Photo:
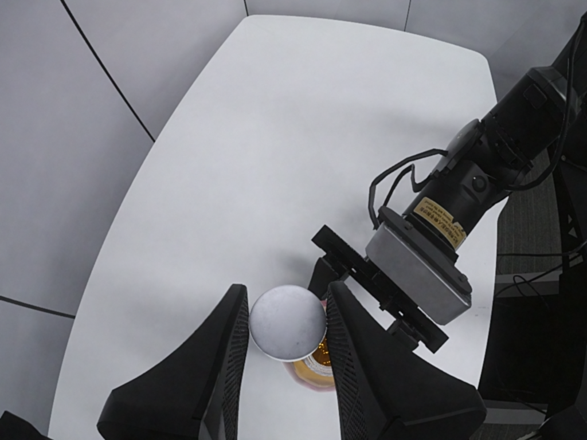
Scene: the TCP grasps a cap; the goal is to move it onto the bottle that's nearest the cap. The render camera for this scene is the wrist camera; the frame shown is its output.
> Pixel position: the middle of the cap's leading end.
(288, 326)

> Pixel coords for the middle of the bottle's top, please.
(330, 349)

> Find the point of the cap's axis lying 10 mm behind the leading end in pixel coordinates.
(287, 322)

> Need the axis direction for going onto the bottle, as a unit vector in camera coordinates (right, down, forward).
[0.08, 0.40, 0.91]

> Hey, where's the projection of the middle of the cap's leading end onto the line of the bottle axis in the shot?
(332, 349)

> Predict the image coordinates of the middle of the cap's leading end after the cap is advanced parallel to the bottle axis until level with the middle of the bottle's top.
(291, 328)

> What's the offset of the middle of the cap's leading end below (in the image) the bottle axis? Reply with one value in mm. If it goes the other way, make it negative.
-10

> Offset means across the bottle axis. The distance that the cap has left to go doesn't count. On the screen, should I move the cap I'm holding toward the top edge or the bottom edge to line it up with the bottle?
bottom

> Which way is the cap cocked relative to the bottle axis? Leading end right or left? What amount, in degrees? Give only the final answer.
left, 4°

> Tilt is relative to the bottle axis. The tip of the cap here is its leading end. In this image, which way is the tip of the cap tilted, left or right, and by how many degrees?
Left, 4 degrees

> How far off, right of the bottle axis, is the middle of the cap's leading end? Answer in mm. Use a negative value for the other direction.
-18

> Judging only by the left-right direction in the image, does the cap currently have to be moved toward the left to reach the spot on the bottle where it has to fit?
No

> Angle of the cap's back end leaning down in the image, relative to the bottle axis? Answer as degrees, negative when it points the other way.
-7

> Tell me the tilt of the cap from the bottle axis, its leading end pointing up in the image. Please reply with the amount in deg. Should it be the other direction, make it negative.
-7
